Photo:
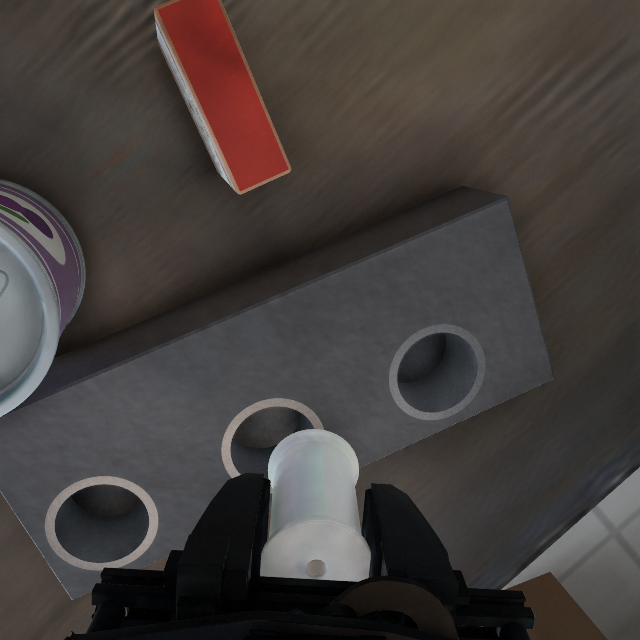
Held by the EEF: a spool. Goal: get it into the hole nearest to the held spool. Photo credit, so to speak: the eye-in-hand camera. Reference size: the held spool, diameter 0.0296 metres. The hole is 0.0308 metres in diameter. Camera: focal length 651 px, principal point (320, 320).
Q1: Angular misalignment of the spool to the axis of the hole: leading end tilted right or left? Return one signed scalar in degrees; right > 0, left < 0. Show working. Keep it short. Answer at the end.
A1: Leading end at (313, 468)
30 mm back along its center line: (315, 525)
If it were straight, that would be at (335, 521)
The difference has a component of 20.4 px left
At about 3.54 px/mm, that's 20.4 / 3.54 = 5.8 mm
Its tail end leans asin(5.8 / 30) = 11° that way, so its leading end points right
Answer: 11
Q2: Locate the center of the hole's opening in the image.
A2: (274, 446)
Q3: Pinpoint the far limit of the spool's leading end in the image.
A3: (326, 505)
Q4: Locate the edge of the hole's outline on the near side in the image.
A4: (260, 409)
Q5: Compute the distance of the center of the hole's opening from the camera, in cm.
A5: 23.3 cm
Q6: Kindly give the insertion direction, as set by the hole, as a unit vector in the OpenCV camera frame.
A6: [-0.22, -0.29, 0.93]
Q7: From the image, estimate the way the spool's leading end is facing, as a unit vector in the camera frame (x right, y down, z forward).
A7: [-0.03, -0.32, 0.95]
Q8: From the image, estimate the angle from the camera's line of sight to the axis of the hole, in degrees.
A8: 29
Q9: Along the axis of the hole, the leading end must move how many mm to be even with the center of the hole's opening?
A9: 18.7 mm
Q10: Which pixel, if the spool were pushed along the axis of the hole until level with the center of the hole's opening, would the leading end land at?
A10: (302, 442)
